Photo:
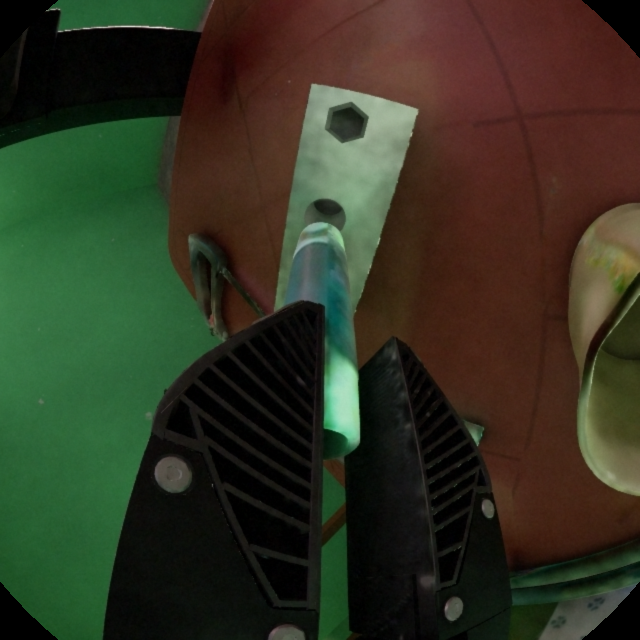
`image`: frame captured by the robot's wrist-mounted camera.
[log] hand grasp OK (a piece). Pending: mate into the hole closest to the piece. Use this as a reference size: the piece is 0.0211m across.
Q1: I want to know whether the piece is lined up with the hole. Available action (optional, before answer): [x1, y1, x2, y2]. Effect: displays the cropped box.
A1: [200, 130, 380, 310]
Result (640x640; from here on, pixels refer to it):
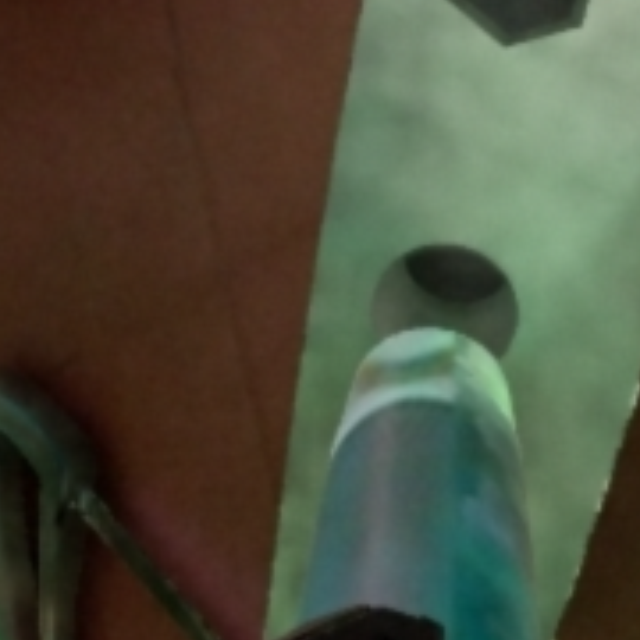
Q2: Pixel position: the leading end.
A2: (429, 398)
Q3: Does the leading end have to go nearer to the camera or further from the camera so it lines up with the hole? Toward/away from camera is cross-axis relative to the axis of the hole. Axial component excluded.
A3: Nearer
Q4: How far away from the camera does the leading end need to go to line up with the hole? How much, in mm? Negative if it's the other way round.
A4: -2
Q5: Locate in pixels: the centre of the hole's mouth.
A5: (444, 314)
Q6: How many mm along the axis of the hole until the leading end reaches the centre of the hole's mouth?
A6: 27 mm
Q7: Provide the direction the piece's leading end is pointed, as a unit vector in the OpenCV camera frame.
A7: [0.02, -0.65, 0.76]
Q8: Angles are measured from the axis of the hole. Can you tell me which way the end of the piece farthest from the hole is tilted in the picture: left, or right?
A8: Right
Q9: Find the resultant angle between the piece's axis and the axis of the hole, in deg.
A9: 4
